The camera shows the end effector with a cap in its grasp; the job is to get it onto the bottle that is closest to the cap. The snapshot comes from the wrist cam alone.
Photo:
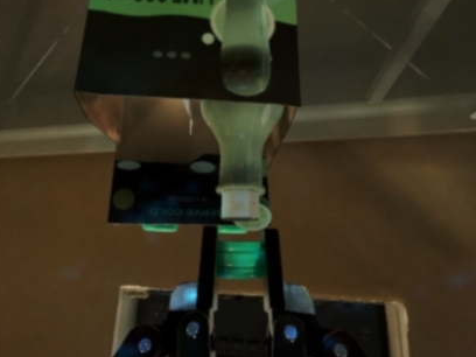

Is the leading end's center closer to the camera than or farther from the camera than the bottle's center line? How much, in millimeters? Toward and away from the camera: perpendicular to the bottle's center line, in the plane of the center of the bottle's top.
Can't tell exactly from this view: probably between 13.0 mm closer and 8.0 mm farther. A closer look or another angle would help.
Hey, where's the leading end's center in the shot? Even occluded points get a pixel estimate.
(240, 241)
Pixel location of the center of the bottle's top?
(240, 219)
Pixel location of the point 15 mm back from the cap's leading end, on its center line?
(240, 272)
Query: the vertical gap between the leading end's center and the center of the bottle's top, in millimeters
11.6 mm
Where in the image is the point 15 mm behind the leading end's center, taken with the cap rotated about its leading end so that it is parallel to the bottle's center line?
(239, 272)
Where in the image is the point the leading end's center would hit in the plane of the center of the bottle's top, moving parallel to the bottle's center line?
(240, 219)
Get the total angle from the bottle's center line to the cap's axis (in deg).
0.9°
